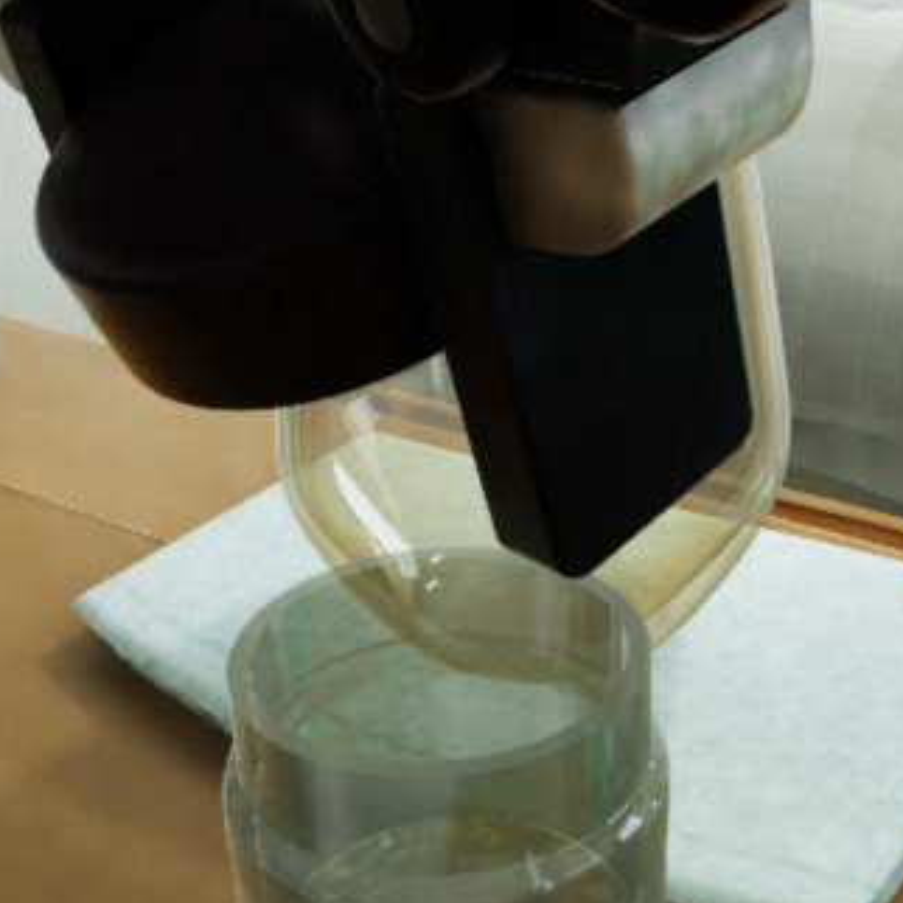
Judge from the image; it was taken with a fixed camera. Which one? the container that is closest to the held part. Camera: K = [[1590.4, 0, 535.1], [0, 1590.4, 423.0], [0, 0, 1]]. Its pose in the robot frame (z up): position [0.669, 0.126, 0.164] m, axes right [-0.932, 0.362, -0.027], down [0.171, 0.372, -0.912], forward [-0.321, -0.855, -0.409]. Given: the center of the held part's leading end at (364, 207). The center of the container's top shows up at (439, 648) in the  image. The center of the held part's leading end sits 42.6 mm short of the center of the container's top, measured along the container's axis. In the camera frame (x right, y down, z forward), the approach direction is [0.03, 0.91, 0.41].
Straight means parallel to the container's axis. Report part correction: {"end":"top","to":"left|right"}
{"end":"top","to":"right"}

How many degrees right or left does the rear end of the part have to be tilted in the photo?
22° right.
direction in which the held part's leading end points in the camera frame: [0.36, 0.68, 0.64]

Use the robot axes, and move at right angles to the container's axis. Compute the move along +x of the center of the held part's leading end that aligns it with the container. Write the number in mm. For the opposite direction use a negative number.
-5

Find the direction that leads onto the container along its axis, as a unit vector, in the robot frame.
[0.00, 0.00, -1.00]
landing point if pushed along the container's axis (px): (398, 670)
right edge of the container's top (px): (650, 631)

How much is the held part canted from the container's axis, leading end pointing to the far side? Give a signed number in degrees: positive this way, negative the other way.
17

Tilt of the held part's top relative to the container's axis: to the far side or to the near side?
near side

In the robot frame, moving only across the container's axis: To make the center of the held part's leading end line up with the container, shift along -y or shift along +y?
-y

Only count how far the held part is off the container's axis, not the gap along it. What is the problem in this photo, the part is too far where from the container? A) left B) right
A

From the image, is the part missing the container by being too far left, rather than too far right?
Yes

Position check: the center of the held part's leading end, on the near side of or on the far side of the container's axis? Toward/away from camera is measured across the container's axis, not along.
near side

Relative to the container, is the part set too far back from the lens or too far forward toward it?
Too far forward toward the lens, 3 mm.

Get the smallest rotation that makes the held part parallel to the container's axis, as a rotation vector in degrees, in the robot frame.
[10, -25, 0]
